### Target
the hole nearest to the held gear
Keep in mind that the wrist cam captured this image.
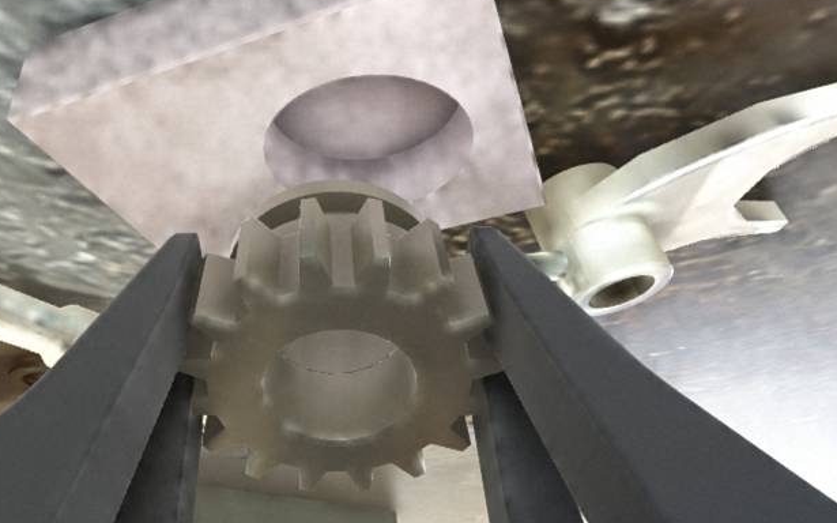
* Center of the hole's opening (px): (368, 150)
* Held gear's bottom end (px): (334, 270)
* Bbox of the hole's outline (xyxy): [263, 74, 473, 209]
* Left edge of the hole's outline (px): (264, 156)
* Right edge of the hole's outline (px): (473, 143)
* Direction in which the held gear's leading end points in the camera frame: [-0.02, -0.54, 0.84]

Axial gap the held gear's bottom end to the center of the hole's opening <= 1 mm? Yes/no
No
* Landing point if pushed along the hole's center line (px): (330, 178)

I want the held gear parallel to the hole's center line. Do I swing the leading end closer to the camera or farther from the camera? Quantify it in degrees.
Closer, 22 degrees

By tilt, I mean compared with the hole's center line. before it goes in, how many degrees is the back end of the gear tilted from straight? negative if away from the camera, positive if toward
+22°

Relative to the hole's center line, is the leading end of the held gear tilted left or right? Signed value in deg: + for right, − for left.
-1

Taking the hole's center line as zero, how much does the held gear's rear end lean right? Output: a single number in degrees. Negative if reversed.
1

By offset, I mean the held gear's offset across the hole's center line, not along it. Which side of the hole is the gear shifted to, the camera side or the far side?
The far side, 6.3 mm.

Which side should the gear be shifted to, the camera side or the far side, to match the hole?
The camera side, 6.3 mm.
